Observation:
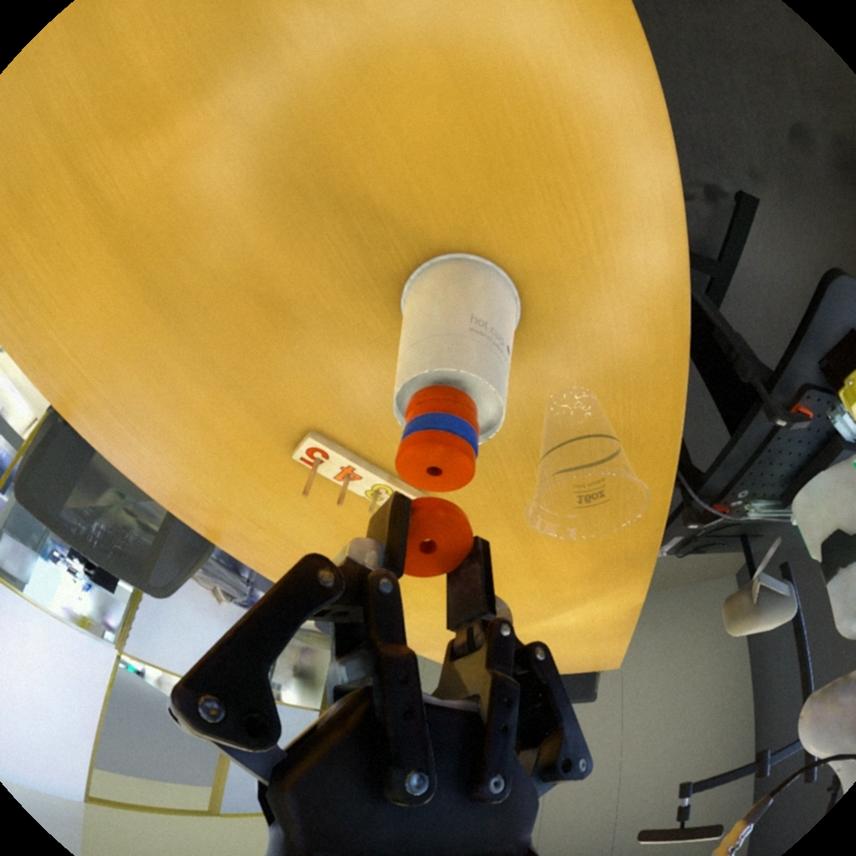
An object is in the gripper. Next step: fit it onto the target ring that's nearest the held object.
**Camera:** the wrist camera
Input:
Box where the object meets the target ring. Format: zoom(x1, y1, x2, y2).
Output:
zoom(380, 410, 550, 580)
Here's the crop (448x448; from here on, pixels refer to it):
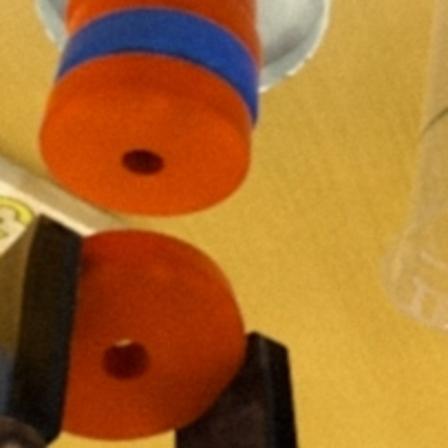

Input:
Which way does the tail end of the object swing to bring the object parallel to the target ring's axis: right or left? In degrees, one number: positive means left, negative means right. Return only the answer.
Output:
10.5

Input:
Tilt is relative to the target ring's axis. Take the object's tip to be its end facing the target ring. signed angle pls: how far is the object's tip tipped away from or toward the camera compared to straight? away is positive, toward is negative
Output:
+26.0°

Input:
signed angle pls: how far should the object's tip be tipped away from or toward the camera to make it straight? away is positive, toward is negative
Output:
-26.0°
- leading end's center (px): [120, 321]
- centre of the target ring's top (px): [142, 163]
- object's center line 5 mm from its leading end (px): [123, 341]
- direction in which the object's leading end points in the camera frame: [-0.10, -0.39, 0.91]
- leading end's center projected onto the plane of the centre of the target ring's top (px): [141, 170]
